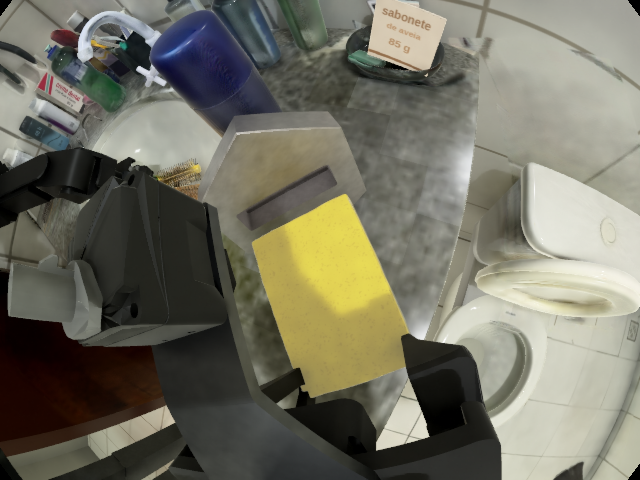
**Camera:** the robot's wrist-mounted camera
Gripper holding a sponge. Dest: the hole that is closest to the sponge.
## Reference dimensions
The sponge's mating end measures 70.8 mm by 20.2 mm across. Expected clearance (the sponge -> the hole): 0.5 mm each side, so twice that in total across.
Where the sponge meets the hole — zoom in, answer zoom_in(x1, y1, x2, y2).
zoom_in(130, 90, 480, 440)
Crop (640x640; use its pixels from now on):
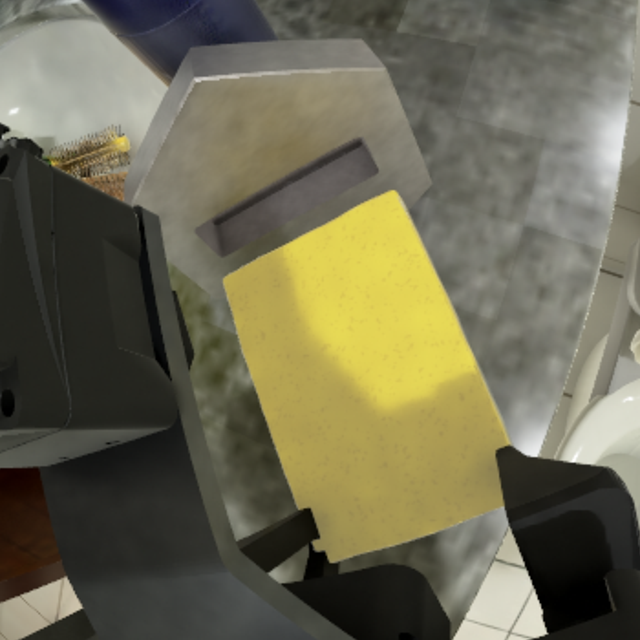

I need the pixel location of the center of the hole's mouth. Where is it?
(286, 200)

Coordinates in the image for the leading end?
(312, 240)

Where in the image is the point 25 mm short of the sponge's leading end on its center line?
(336, 302)

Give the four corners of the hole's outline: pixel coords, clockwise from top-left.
(191, 230), (361, 133), (381, 172), (222, 259)

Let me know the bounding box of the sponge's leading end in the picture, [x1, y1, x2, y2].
[218, 184, 406, 287]

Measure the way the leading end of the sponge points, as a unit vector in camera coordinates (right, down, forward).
[-0.35, -0.88, 0.33]

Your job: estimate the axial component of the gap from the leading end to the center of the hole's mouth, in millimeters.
17.3

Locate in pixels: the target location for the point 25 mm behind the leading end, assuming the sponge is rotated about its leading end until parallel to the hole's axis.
(331, 293)

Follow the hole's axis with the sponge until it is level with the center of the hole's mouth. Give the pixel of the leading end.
(301, 208)

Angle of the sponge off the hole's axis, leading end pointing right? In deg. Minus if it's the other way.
-1

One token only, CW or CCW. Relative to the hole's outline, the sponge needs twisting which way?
CW

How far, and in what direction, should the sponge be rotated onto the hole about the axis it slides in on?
4 degrees clockwise

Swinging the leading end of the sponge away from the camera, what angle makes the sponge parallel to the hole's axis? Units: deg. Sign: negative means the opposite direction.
17

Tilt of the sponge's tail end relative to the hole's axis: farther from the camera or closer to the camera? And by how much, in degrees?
17° farther

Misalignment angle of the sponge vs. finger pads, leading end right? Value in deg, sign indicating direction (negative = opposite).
-3

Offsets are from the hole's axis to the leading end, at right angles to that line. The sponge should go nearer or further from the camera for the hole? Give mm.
Nearer, 6.8 mm.

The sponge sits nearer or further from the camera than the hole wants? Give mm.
Further, 6.8 mm.
